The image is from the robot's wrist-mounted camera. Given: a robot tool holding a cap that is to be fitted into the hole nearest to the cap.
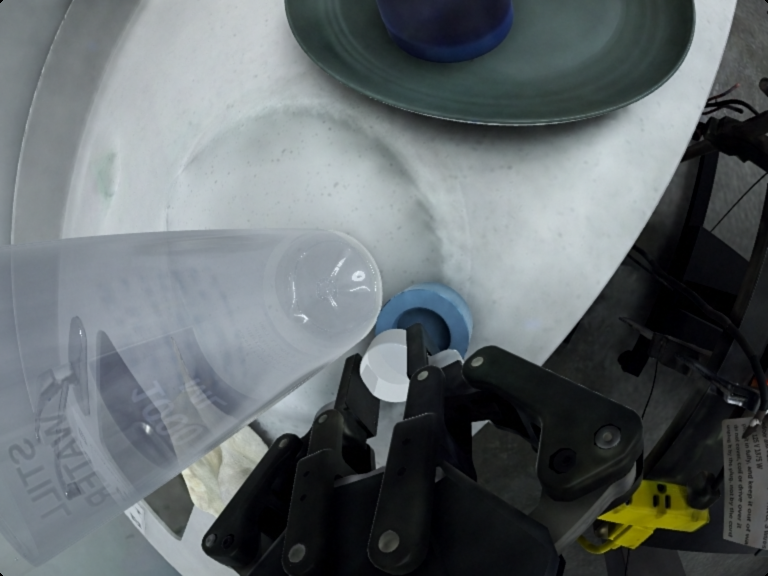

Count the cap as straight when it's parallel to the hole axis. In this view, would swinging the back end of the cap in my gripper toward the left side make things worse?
No
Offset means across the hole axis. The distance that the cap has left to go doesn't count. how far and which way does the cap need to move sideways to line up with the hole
8.6 mm right
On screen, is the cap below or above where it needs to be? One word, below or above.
below
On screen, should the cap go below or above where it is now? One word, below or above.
above
